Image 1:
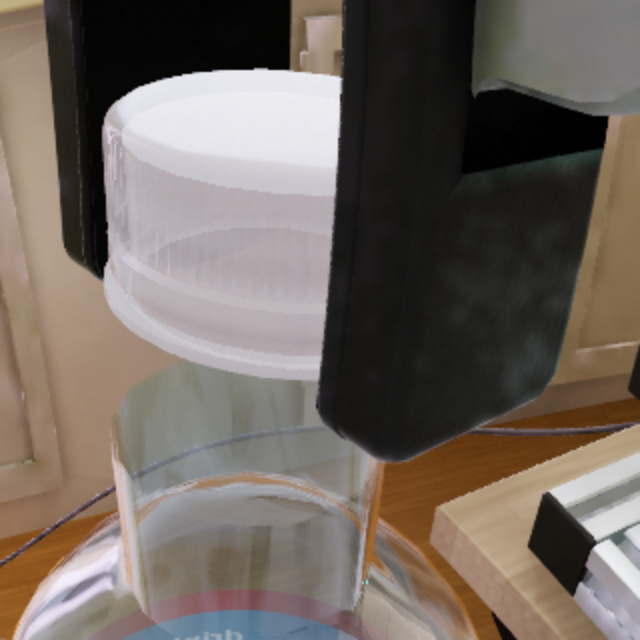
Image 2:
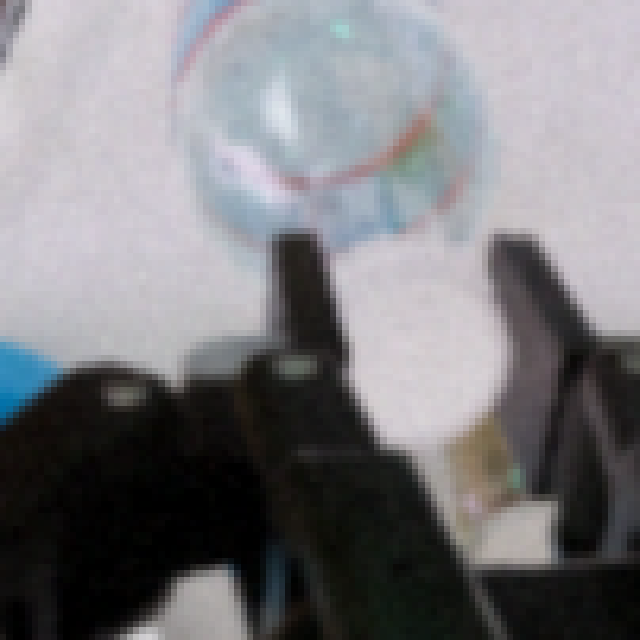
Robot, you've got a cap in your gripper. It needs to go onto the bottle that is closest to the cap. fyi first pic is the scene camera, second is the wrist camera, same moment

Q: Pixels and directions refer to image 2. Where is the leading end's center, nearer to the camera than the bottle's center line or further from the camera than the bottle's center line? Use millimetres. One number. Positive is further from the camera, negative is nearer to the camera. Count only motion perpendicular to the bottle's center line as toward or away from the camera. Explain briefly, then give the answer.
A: Image 2: leading end at (400, 319), bottle at (378, 289)
Image 1: leading end at (280, 287), bottle at (247, 428)
Let g be the gap along the axis, d the offset away from image 2's camera, and s the offset to the right in image 2
s ≈ 1.8 mm
In image 2 it looks 5.1 mm out along the axis: 0.56 g + 0.83 d - 0.01 s = 5.1
In image 1 it looks 11.5 mm out along the axis: 0.77 g - 0.56 d - 0.31 s = 11.5
Solving: g = 13.5 mm, d = -3.0 mm
Answer: -3.0
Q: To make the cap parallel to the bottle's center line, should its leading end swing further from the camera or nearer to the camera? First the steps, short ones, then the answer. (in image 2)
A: If it were straight, the cap would be seen about 36° from end-on
It's seen about 30° from end-on
Its tail end leans 36 - 30 = 6° nearer to the camera, so its leading end points further from the camera
Answer: Nearer
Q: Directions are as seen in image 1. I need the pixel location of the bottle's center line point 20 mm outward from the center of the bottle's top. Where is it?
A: (239, 227)
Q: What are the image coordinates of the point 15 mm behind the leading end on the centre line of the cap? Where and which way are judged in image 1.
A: (284, 110)
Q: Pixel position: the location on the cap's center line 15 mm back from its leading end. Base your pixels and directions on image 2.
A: (416, 373)
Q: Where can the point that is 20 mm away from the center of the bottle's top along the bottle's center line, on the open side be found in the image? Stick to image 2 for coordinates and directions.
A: (399, 365)
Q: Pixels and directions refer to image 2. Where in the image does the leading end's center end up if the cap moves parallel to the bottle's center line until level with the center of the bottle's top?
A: (385, 270)
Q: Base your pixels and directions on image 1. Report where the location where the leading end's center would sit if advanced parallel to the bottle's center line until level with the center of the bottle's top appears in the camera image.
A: (281, 416)
